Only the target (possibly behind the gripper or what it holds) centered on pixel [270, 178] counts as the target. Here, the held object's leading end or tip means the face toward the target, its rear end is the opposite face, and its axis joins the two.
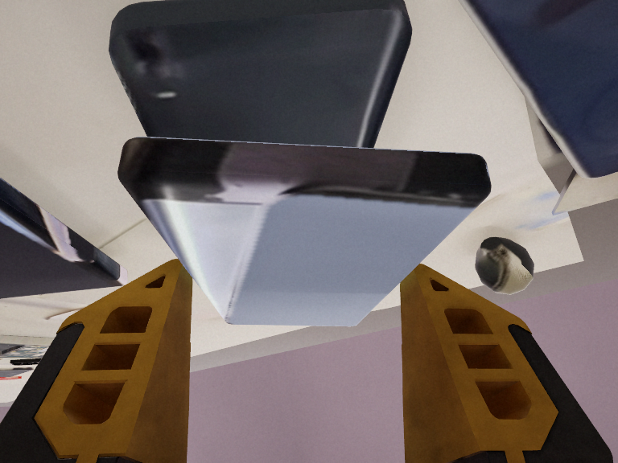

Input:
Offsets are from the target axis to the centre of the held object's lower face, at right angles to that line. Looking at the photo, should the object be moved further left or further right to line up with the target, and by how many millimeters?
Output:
Further left, 5 mm
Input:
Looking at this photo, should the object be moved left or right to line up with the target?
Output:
It should be moved left.
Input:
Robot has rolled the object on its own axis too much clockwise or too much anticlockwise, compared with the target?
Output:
clockwise
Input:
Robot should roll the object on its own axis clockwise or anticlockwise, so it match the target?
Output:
anticlockwise
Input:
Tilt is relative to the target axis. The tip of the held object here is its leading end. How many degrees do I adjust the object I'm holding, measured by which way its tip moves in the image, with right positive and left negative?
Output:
-6.1°
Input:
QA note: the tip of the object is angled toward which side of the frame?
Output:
Right
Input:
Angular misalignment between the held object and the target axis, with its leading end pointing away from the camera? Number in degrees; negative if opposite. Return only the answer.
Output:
0.3
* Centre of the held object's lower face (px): (292, 261)
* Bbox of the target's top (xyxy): [86, 11, 424, 252]
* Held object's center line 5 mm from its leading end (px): (292, 275)
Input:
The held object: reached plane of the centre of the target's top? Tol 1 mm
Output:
No
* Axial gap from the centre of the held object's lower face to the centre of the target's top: 32 mm
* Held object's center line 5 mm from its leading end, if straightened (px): (293, 275)
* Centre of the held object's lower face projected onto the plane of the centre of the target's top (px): (283, 177)
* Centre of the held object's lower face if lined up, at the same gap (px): (277, 262)
